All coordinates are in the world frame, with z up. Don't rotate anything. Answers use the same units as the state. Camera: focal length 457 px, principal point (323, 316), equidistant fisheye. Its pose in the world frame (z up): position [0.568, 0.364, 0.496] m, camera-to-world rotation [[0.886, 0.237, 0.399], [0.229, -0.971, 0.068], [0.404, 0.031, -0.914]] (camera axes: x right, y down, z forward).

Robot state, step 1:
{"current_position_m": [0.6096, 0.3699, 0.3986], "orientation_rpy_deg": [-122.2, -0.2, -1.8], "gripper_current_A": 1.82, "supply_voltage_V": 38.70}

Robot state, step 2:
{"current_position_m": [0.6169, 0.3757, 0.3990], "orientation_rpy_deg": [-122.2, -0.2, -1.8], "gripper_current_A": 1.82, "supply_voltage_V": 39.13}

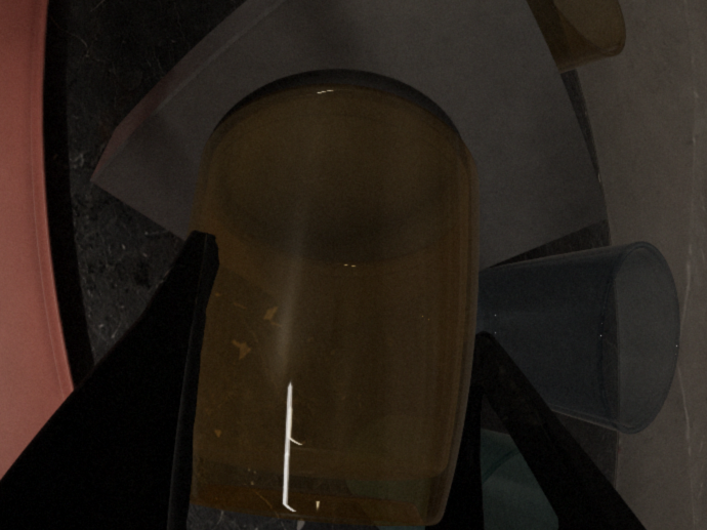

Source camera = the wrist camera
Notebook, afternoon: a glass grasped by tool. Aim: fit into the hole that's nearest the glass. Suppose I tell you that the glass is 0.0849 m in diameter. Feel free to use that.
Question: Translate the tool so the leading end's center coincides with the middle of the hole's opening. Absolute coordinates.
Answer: [0.6182, 0.3796, 0.3924]
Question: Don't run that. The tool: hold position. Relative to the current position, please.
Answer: [0.0000, 0.0000, 0.0000]
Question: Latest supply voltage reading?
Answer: 39.13 V
